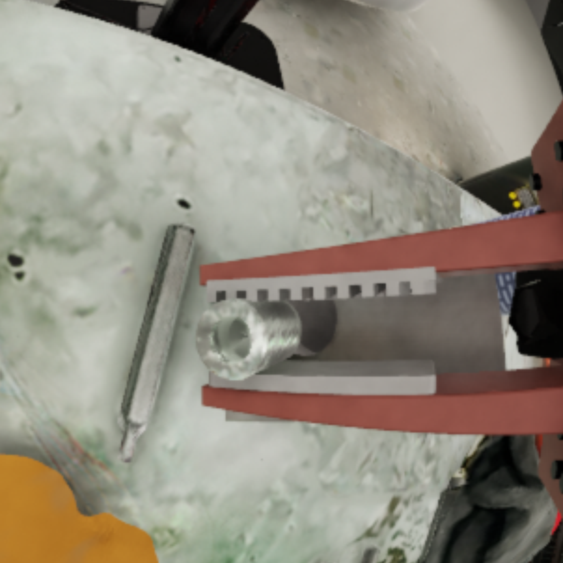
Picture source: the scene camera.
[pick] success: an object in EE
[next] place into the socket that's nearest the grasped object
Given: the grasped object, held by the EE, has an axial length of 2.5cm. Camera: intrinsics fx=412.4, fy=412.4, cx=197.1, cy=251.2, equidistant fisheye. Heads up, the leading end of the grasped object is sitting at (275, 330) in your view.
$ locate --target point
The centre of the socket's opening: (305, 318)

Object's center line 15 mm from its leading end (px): (251, 335)
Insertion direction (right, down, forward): [0.57, 0.19, 0.80]
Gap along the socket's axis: 12 mm
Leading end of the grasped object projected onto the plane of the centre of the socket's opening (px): (295, 331)
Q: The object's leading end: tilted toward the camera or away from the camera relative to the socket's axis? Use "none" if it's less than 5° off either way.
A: Away
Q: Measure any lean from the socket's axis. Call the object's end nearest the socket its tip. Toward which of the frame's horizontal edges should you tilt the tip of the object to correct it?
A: Toward the bottom edge
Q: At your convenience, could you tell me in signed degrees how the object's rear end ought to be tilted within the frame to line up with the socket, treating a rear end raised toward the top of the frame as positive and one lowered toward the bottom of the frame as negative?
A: +4.7°
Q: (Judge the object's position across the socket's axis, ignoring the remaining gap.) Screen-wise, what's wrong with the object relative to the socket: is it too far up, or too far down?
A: It's too far down on the screen.
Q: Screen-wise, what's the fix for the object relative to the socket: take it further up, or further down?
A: Take it further up on the screen.
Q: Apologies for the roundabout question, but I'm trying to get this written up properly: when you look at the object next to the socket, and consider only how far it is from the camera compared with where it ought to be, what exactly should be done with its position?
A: Move it closer to the camera
